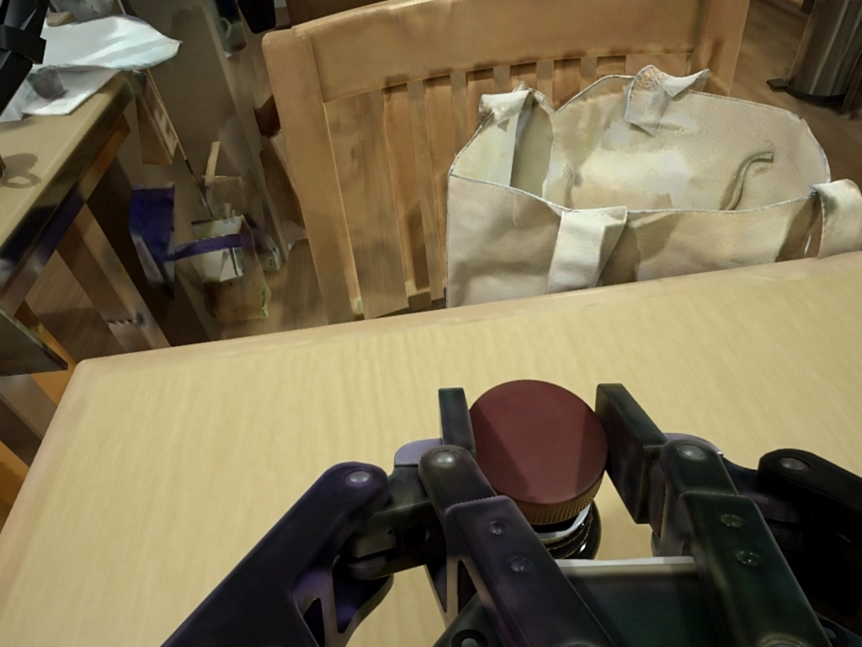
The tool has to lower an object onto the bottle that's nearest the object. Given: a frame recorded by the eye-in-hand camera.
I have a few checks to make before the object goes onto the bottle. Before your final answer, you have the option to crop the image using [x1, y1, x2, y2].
[400, 370, 660, 630]
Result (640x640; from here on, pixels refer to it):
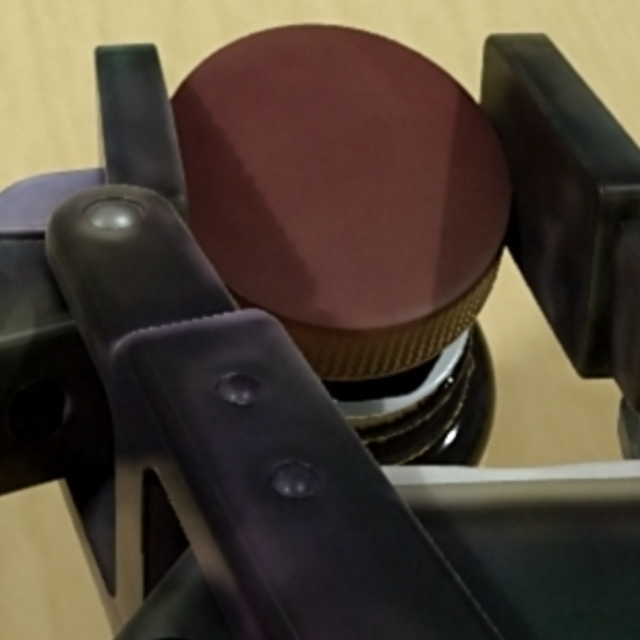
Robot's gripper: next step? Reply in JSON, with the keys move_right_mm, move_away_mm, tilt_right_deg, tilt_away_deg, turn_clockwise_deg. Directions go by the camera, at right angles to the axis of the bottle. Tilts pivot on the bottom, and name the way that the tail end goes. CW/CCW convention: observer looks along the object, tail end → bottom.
{"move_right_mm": 2.9, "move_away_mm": 5.5, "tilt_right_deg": -5, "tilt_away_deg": 1, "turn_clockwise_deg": 0}
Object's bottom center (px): (320, 211)
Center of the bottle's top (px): (337, 289)
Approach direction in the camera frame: [0.08, 0.71, 0.70]
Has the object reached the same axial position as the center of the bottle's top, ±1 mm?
No
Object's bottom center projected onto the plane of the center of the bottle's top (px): (312, 323)
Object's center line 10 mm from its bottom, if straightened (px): (324, 163)
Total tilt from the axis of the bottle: 5 degrees
